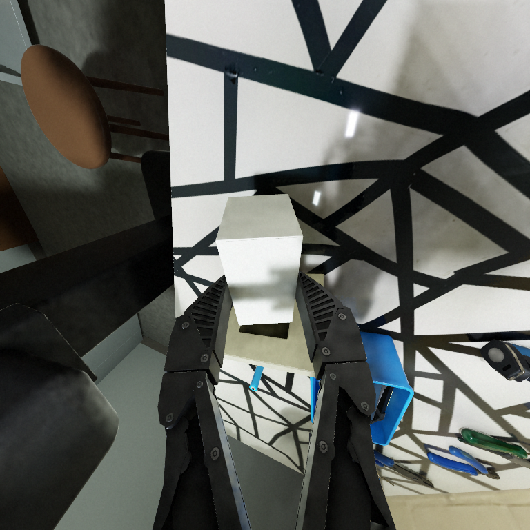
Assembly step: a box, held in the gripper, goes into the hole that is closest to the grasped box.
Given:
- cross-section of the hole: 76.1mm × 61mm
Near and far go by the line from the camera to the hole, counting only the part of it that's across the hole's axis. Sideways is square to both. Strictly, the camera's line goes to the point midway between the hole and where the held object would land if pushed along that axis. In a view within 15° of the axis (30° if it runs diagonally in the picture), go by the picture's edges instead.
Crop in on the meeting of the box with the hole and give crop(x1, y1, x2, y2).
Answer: crop(140, 130, 330, 320)
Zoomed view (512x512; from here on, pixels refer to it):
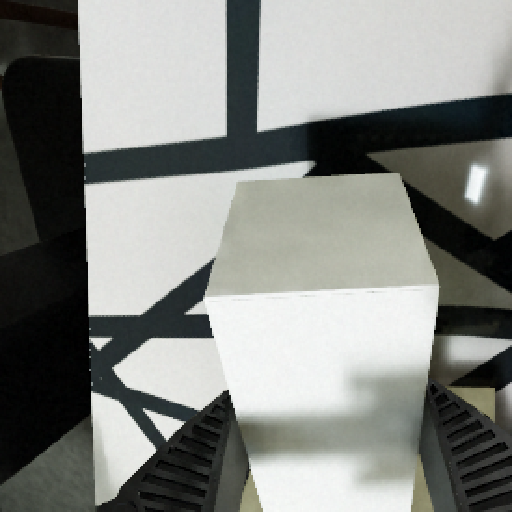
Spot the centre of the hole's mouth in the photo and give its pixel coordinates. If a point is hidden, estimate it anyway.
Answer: [346, 474]
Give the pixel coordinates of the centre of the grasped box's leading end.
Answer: [335, 449]
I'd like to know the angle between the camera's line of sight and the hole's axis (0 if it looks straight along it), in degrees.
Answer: 31
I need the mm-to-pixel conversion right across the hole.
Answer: 2.1
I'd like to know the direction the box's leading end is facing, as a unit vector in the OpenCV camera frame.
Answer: [0.04, 0.73, 0.68]
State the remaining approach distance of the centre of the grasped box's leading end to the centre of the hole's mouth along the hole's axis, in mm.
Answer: 19.8 mm
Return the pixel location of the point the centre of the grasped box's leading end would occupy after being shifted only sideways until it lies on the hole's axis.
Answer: [336, 453]
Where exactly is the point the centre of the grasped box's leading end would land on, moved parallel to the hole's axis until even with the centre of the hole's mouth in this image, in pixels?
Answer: [345, 470]
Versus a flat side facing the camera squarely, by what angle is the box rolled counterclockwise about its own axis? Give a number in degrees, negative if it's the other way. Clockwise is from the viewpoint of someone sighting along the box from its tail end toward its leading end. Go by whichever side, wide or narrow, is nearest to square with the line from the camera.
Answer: -1
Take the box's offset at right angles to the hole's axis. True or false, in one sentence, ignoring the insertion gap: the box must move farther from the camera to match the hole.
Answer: False, it must not move farther from the camera.
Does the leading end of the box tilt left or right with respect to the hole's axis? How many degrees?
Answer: 13° left
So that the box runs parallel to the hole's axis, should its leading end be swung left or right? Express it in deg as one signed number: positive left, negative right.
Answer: -13
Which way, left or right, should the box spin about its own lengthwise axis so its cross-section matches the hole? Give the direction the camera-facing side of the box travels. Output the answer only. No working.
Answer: Left
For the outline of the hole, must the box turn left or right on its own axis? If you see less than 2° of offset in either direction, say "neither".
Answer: Left
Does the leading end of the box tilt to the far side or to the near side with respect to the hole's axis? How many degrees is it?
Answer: 1° to the near side
